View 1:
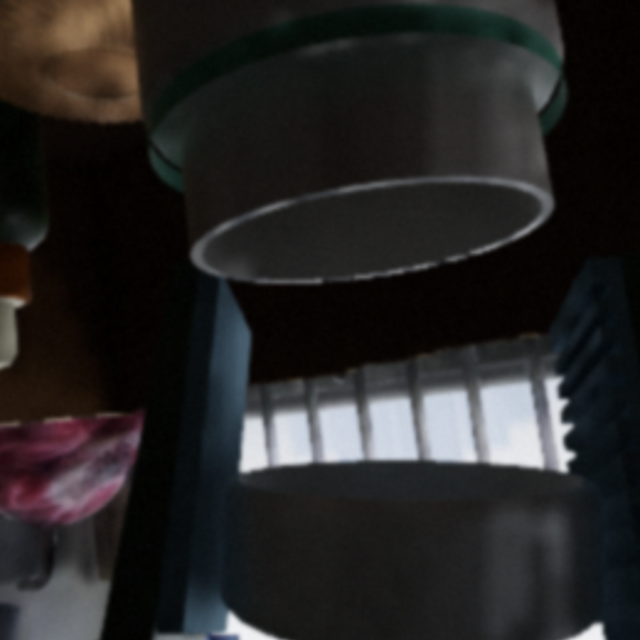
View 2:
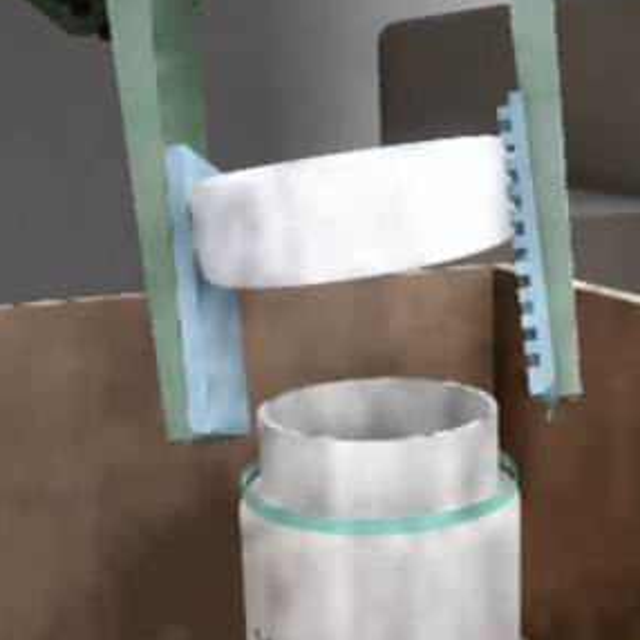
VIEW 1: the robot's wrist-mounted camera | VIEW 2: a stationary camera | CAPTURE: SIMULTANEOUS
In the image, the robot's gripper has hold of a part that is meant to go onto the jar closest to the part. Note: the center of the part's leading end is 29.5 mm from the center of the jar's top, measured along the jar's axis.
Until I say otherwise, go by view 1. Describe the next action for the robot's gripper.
Swing the part's rear end 7 degrees right, pivoting on its leading end. Move the part 16.5 mm toward the camera. Then guide it straight on.

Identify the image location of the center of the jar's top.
(371, 242)

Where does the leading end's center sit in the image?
(406, 475)

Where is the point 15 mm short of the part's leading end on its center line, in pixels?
(408, 588)

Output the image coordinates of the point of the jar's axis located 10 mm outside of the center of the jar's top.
(382, 323)

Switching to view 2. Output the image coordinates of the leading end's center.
(362, 256)

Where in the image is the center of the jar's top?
(378, 406)

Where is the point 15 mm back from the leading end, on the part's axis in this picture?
(347, 162)

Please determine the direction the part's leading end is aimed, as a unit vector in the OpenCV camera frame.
[0.14, 0.97, 0.22]

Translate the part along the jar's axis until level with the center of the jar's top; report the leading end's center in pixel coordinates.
(368, 432)

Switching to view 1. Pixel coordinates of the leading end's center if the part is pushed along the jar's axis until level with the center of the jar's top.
(377, 269)
